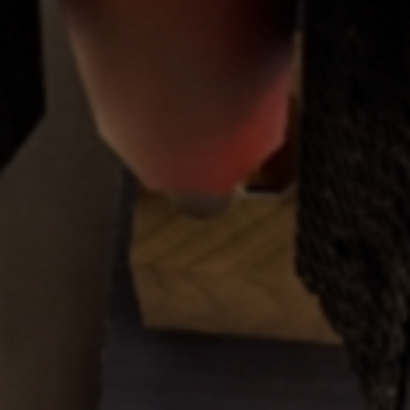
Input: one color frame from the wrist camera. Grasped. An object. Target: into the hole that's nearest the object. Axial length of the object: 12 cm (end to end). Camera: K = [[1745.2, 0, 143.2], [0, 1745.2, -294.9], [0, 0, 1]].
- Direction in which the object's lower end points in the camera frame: [0.05, 0.45, 0.89]
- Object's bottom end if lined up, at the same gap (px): (265, 145)
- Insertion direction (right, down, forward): [0.05, 0.52, 0.85]
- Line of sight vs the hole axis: 17.1°
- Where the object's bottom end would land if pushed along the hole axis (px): (201, 185)
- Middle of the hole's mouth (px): (265, 147)
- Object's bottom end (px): (201, 184)

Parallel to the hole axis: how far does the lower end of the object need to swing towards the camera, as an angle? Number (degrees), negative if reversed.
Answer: 4.7
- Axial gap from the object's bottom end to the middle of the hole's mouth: 0.6 mm
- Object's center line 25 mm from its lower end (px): (196, 136)

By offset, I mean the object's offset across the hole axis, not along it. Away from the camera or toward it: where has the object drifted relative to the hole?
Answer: Toward it

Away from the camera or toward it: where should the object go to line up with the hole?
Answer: Away from it
